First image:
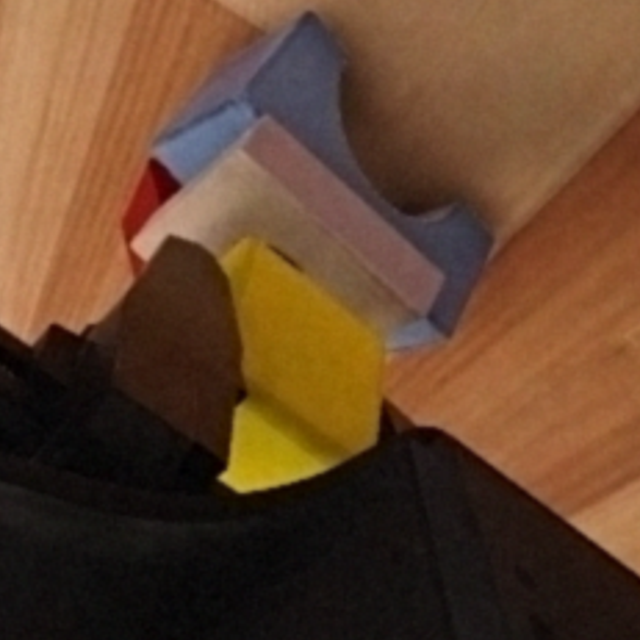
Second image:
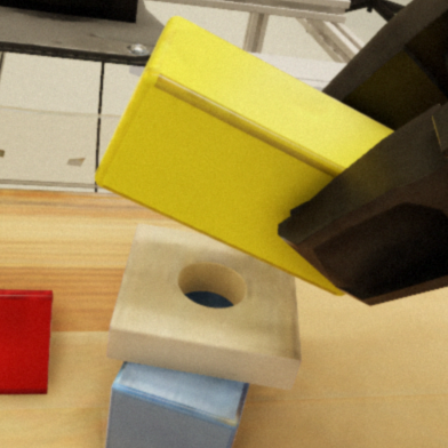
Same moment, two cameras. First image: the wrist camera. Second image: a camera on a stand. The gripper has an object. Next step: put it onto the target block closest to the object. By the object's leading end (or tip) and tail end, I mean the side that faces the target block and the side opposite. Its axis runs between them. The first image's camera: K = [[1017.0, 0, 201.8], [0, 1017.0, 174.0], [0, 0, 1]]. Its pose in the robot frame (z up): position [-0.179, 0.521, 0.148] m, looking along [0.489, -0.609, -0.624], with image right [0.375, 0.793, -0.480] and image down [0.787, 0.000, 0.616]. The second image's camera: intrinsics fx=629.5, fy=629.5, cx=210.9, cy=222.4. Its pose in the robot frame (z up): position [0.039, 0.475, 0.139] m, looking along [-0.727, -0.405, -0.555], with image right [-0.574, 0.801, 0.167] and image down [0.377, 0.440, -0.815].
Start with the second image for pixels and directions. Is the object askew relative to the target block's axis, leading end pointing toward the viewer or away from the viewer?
Away

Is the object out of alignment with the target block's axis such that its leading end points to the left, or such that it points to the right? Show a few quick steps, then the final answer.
Leading end at [228, 205]
20 mm back along its center line: [272, 141]
If it were straight, that would be at [246, 126]
The difference has a component of 29.5 px to the right
At about 4.77 px/mm, that's 29.5 / 4.77 = 6.2 mm
Its tail end leans asin(6.2 / 20) = 18° that way, so its leading end points to the left
Answer: Left

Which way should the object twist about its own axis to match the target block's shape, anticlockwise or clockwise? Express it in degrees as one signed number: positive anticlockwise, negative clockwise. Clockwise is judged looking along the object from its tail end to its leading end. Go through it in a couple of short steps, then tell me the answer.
Across its leading end, its midline runs from [107, 147] to [339, 258]
Matched to the target block, that would run from [106, 149] to [339, 256]
So it's rolled about 1° clockwise
Answer: 1

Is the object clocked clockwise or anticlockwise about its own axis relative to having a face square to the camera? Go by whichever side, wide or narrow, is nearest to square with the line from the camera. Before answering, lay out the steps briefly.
Across its leading end, its midline runs from [107, 147] to [339, 258]
Square to the camera, that would run from [120, 130] to [336, 280]
So it's rolled about 16° anticlockwise
Answer: Anticlockwise
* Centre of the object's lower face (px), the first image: [202, 378]
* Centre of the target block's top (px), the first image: [264, 279]
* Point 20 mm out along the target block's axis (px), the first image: [211, 360]
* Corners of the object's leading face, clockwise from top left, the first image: [41, 412], [251, 227], [392, 337], [164, 497]
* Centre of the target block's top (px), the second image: [211, 283]
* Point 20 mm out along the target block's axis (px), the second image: [225, 218]
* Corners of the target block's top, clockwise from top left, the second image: [137, 221], [294, 248], [303, 361], [106, 327]
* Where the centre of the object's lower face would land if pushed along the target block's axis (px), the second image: [211, 284]
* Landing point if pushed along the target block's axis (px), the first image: [265, 280]

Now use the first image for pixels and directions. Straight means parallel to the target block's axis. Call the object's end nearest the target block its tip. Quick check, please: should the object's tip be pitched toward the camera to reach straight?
Yes
